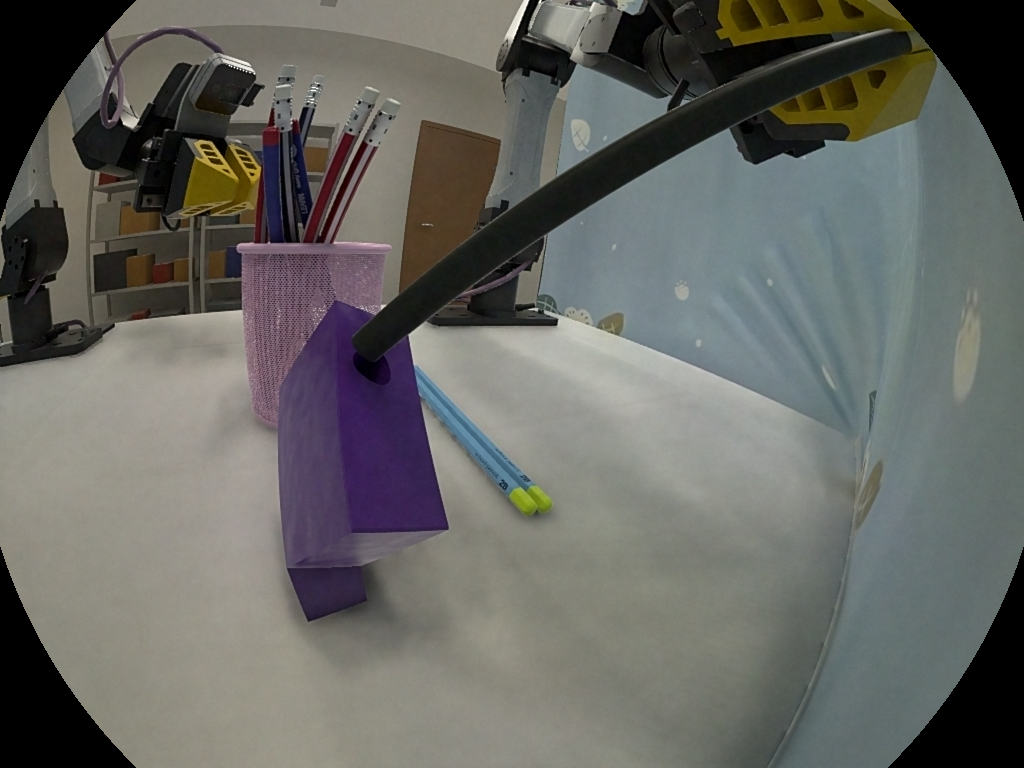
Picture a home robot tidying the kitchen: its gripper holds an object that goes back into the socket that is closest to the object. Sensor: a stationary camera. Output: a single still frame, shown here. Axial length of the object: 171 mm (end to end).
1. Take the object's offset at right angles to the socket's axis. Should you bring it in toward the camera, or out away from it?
Out away from it
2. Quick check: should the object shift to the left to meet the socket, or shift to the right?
It should shift to the right.
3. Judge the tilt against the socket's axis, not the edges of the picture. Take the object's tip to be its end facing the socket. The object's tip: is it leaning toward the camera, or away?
toward
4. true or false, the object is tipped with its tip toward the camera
true
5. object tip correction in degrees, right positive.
6.6
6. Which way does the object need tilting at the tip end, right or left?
Right
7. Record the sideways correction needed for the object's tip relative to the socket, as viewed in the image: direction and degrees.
Right, 6.6°
